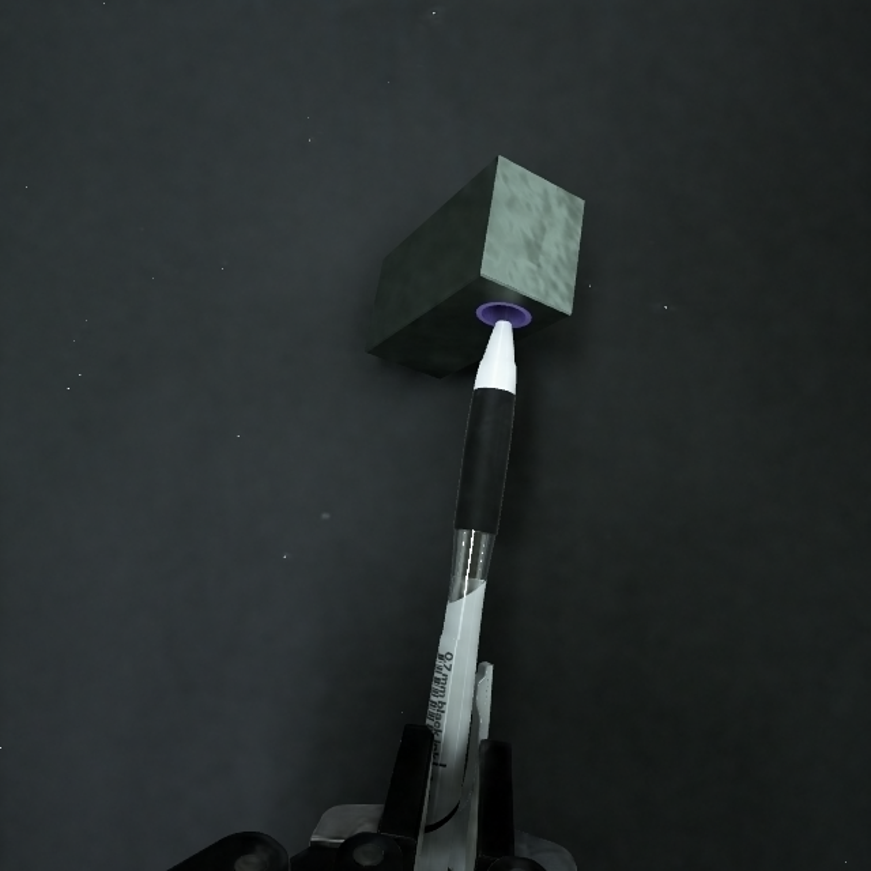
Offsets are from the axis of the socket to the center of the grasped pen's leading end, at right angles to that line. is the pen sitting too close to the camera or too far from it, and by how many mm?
too close to the camera, 2 mm

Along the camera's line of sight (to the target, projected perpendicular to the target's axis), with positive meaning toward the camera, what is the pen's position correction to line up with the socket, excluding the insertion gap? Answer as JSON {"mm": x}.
{"mm": -2}

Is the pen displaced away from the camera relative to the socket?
No

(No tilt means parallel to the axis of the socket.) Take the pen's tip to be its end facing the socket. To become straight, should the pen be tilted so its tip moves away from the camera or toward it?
It should be tilted so its tip moves away from the camera.

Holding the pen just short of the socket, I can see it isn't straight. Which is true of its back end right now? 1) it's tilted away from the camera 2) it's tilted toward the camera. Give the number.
1

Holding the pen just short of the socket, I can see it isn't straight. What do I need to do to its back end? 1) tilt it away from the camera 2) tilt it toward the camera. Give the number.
2
